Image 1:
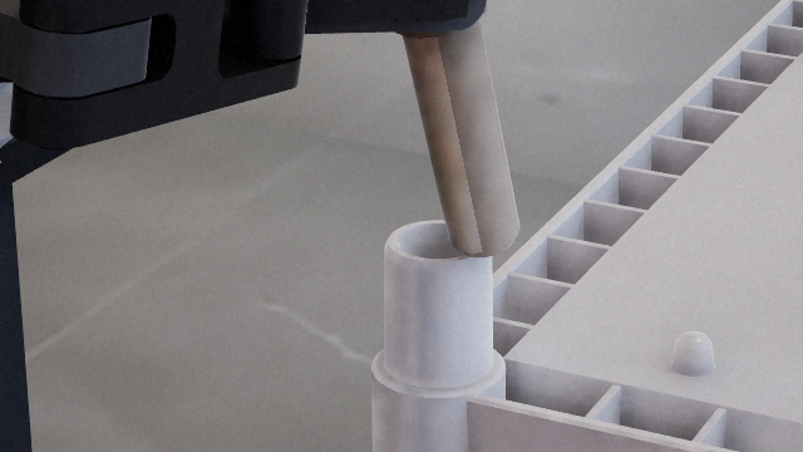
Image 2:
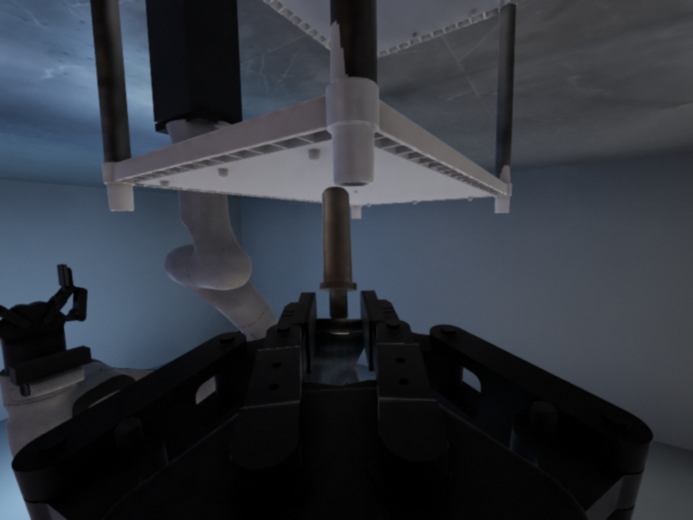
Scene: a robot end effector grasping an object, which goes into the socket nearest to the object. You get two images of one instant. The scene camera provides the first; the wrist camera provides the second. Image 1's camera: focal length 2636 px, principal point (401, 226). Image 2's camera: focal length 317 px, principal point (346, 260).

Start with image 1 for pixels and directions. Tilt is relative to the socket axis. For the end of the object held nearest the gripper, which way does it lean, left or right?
left

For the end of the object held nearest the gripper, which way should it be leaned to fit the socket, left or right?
right

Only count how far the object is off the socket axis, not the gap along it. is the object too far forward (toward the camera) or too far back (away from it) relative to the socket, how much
too far forward, 5.7 mm

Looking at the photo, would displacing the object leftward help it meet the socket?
Yes

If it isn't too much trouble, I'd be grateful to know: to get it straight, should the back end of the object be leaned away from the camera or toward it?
Away

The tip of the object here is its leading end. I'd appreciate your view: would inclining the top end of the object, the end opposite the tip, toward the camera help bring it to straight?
No
